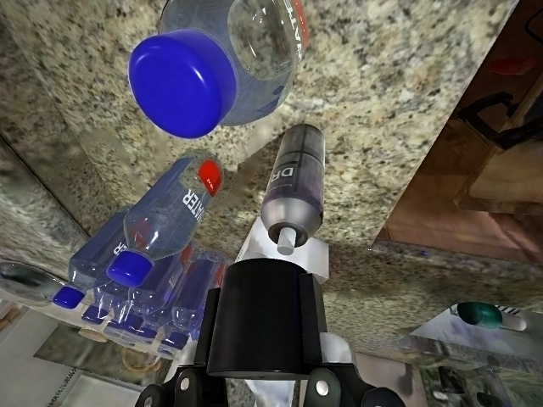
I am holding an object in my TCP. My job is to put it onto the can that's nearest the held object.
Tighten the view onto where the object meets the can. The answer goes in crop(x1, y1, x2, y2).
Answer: crop(170, 210, 330, 370)
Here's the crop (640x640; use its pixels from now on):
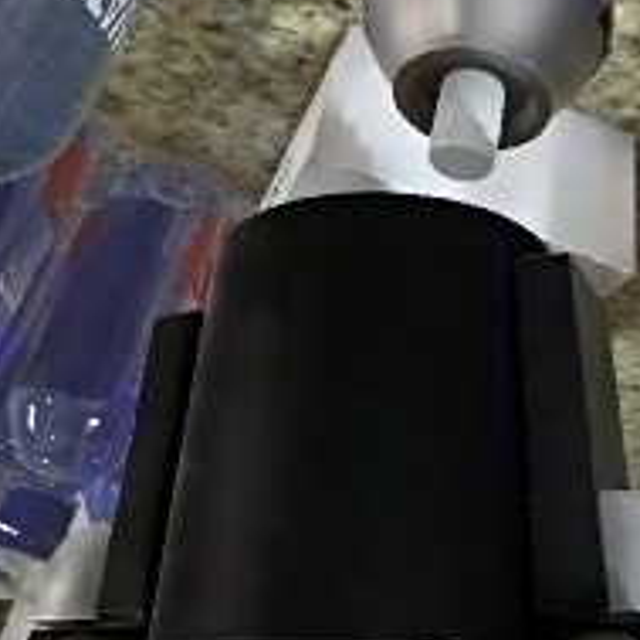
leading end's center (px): (385, 271)
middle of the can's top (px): (460, 165)
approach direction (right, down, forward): [0.19, -0.68, 0.71]
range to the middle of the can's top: 15.7 cm
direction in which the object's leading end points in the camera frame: [0.02, -0.75, 0.67]

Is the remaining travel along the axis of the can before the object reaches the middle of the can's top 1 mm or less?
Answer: no
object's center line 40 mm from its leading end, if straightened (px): (317, 579)
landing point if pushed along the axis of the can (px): (413, 142)

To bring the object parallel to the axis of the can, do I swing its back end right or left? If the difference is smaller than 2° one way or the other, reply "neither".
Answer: left

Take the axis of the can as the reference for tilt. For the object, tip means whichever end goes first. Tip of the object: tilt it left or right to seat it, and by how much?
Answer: Right by 10°

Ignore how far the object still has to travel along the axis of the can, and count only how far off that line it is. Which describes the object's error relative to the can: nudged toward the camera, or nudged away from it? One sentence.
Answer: It's nudged toward the camera.

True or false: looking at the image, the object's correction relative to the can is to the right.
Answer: True

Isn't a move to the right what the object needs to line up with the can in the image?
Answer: Yes

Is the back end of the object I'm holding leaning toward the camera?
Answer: No.

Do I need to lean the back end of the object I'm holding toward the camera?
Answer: Yes.
